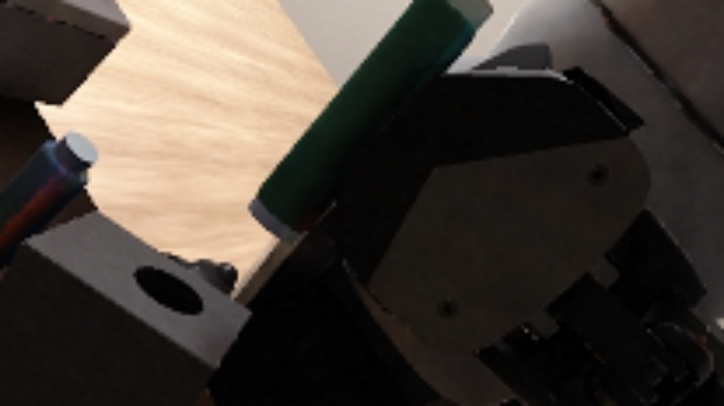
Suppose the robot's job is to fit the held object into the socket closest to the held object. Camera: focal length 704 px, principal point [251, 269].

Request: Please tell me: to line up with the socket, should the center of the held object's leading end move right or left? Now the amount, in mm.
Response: Left, 12 mm
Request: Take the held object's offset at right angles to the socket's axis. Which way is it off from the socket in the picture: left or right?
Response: Right
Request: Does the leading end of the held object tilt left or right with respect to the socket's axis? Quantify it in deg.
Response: Left, 8°
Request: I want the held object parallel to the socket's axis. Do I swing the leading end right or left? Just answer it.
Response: Right
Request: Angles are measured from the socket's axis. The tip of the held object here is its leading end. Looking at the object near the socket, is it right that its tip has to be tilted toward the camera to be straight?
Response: No
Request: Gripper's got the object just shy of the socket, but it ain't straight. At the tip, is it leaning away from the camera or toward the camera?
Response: Toward
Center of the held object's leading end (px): [270, 225]
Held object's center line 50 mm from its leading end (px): [413, 55]
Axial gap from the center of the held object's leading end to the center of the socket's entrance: 27 mm
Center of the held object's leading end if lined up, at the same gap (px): [223, 199]
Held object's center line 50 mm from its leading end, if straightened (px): [389, 36]
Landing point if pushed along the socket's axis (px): [214, 312]
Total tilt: 8°
